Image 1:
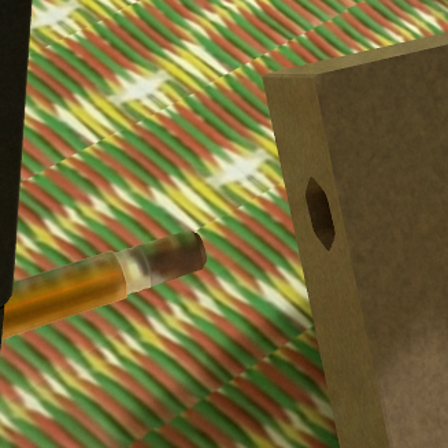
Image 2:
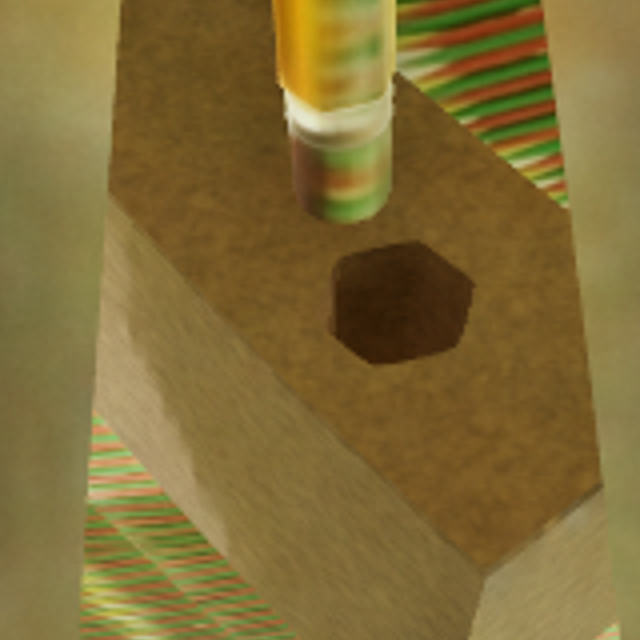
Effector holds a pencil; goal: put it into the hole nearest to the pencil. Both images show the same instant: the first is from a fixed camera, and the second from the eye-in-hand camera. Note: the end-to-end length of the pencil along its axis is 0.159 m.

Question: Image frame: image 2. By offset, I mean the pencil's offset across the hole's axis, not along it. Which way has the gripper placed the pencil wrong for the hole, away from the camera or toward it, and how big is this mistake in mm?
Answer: Toward the camera, 5.8 mm.
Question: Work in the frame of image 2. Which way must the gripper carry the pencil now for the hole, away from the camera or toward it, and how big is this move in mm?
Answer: Away from the camera, 5.8 mm.
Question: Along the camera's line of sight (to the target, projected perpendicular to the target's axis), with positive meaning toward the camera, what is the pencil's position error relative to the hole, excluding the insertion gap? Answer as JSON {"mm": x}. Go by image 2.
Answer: {"mm": 5.8}
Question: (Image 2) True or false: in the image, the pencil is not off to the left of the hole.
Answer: False
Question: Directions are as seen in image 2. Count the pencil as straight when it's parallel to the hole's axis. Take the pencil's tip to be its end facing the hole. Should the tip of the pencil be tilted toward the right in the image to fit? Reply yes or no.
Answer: no
